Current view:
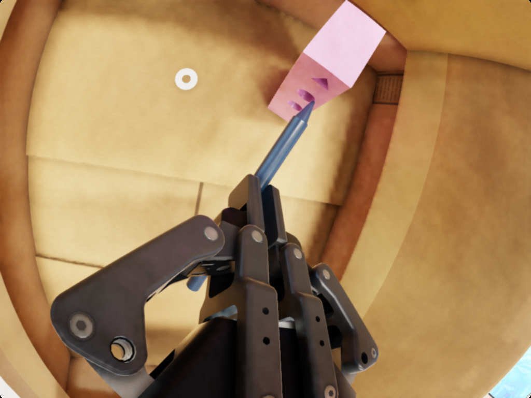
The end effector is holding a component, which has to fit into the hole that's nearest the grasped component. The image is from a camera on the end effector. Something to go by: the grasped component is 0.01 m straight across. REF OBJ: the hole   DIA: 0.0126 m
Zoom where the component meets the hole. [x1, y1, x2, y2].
[280, 80, 380, 180]
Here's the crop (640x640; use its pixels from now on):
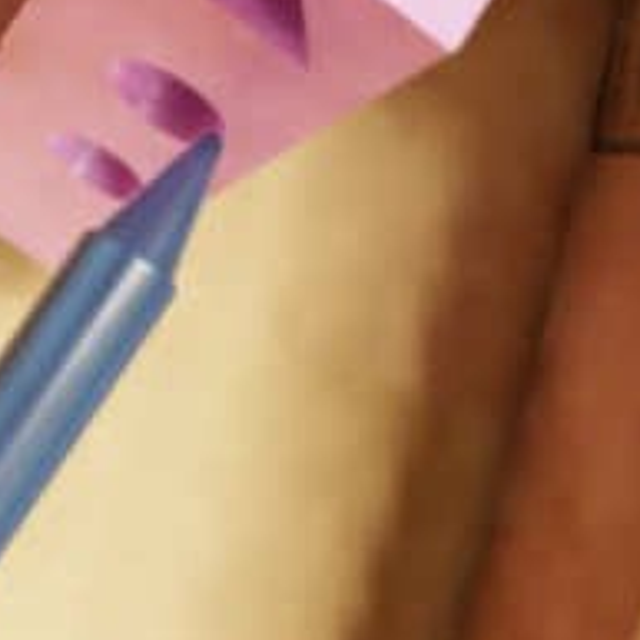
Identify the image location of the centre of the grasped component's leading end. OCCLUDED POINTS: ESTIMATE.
(216, 134)
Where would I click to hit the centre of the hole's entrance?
(168, 105)
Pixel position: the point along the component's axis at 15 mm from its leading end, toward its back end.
(125, 267)
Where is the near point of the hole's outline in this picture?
(183, 81)
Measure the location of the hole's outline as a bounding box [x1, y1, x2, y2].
[110, 60, 228, 148]
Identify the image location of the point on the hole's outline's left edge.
(111, 67)
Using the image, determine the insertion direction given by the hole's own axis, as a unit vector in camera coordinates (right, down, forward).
[0.55, -0.84, -0.06]
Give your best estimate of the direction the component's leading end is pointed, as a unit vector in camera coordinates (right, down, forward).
[0.55, -0.82, -0.17]
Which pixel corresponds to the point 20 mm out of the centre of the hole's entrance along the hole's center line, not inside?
(54, 271)
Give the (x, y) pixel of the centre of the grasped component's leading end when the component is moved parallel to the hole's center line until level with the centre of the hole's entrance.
(230, 114)
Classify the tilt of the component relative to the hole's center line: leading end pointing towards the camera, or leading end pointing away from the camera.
towards
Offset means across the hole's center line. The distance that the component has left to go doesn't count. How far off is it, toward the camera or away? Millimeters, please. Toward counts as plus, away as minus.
+6 mm
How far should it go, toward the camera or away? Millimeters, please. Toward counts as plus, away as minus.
-6 mm
